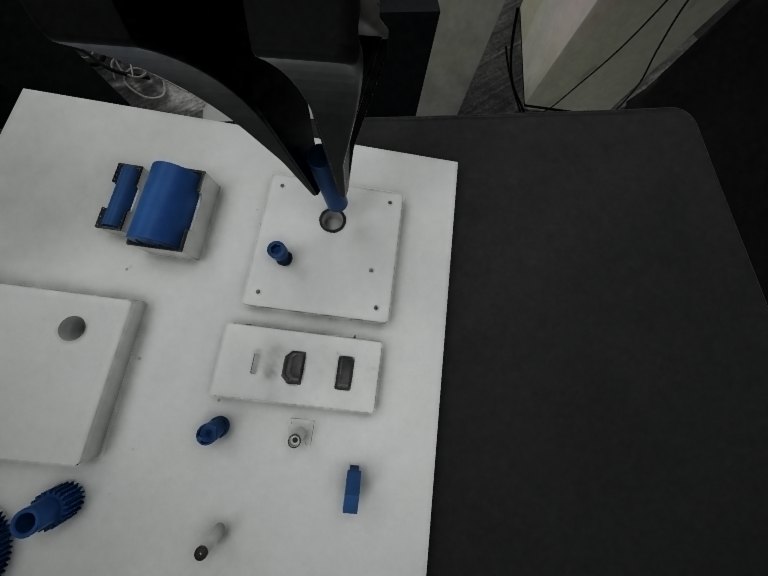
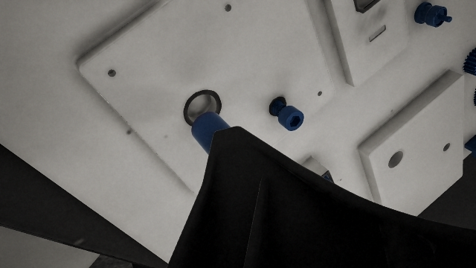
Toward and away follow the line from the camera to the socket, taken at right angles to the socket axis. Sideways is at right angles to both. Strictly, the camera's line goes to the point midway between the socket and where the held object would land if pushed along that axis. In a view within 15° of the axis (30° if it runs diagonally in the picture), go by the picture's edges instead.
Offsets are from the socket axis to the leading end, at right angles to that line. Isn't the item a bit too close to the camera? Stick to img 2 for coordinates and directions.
Yes
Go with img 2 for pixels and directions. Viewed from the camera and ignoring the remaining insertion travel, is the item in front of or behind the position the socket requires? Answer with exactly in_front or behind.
in_front
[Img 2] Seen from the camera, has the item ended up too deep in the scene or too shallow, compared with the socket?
Too shallow
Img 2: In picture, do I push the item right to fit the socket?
Yes
